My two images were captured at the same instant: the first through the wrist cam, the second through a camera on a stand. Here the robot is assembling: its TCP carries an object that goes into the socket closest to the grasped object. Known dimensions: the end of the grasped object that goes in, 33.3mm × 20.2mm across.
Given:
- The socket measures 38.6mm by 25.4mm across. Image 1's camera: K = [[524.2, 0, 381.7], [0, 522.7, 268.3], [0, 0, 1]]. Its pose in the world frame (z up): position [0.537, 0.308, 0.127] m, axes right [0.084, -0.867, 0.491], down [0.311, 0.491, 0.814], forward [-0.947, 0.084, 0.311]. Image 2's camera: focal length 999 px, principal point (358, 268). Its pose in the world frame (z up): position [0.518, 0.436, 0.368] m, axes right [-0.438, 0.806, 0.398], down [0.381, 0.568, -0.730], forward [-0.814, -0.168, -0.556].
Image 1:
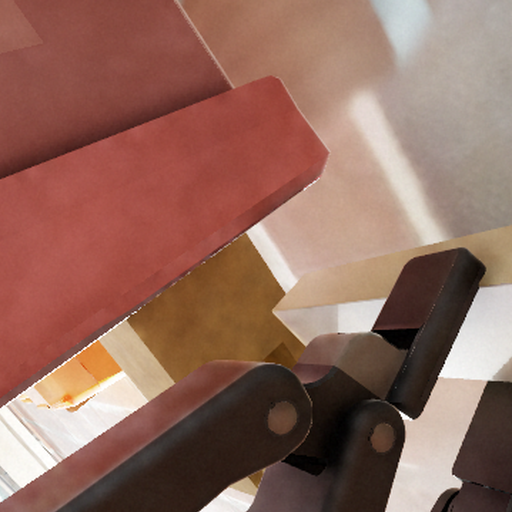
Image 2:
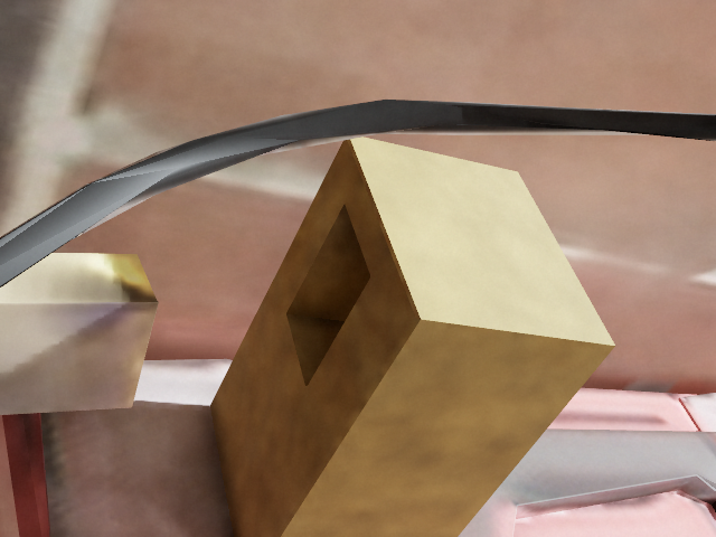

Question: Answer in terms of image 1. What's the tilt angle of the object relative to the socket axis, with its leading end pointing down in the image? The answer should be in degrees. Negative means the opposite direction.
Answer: -2

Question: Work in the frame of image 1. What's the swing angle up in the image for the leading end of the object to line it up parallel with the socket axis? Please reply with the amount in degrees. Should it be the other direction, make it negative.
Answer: -2

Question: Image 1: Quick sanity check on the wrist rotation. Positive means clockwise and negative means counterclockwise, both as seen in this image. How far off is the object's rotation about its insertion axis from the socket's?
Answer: -9°

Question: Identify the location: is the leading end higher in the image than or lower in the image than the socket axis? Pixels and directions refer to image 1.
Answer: higher

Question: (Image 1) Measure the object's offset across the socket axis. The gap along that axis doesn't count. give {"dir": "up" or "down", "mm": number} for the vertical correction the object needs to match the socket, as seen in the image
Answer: {"dir": "down", "mm": 29.4}

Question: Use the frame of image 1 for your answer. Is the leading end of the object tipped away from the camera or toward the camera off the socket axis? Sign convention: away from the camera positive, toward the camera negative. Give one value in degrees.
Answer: +7

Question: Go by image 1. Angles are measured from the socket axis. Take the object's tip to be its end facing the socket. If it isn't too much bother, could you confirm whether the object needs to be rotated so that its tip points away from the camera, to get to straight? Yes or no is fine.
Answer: No

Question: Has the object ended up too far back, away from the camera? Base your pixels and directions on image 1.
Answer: No
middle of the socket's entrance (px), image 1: (286, 392)
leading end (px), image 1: (315, 321)
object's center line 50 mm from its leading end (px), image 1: (390, 316)
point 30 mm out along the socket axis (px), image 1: (326, 395)
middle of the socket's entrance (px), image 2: (325, 296)
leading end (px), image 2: (135, 331)
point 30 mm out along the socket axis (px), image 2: (207, 280)
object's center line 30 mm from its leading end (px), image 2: (10, 333)
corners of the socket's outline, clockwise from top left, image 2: (344, 203), (370, 276), (306, 388), (286, 313)
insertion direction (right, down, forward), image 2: [0.88, 0.14, 0.45]
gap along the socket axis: 37.4 mm
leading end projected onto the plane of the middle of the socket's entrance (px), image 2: (273, 347)
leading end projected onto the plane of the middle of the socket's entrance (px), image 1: (266, 326)
